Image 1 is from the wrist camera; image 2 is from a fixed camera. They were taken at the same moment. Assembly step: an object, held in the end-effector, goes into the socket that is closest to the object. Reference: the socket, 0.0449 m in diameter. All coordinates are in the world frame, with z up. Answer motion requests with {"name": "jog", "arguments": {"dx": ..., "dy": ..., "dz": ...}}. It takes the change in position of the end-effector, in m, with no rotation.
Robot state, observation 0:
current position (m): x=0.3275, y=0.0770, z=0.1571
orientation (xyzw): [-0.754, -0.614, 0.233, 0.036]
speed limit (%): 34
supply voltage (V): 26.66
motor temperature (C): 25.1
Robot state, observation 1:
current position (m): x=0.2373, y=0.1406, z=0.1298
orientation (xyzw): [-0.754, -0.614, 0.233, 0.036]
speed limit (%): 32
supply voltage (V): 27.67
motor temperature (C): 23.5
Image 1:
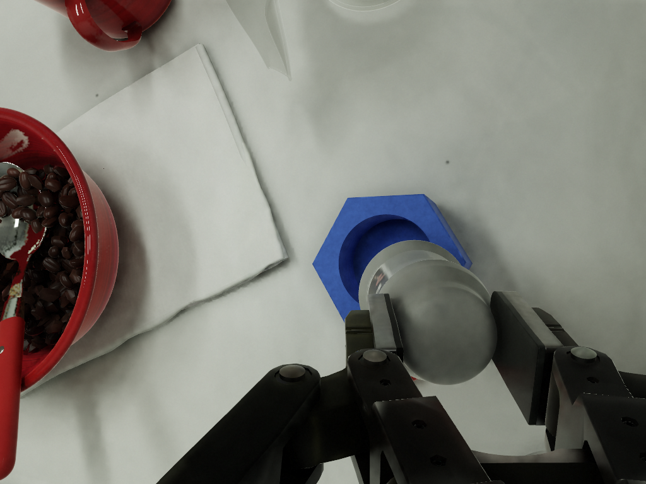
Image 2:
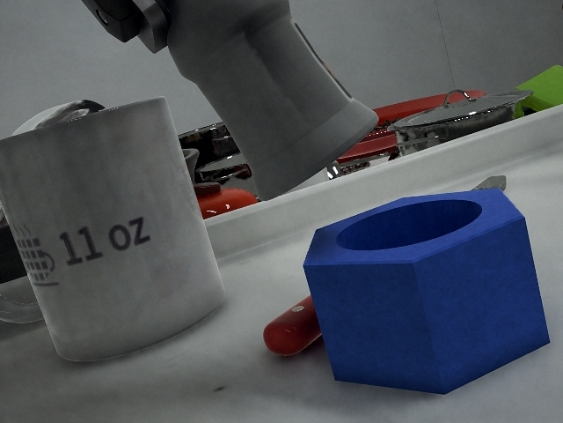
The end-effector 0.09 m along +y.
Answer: {"name": "jog", "arguments": {"dx": 0.0000, "dy": 0.0900, "dz": 0.0000}}
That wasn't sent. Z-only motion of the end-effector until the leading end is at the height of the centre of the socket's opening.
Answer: {"name": "jog", "arguments": {"dx": 0.0000, "dy": 0.0000, "dz": -0.0249}}
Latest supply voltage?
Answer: 27.67 V
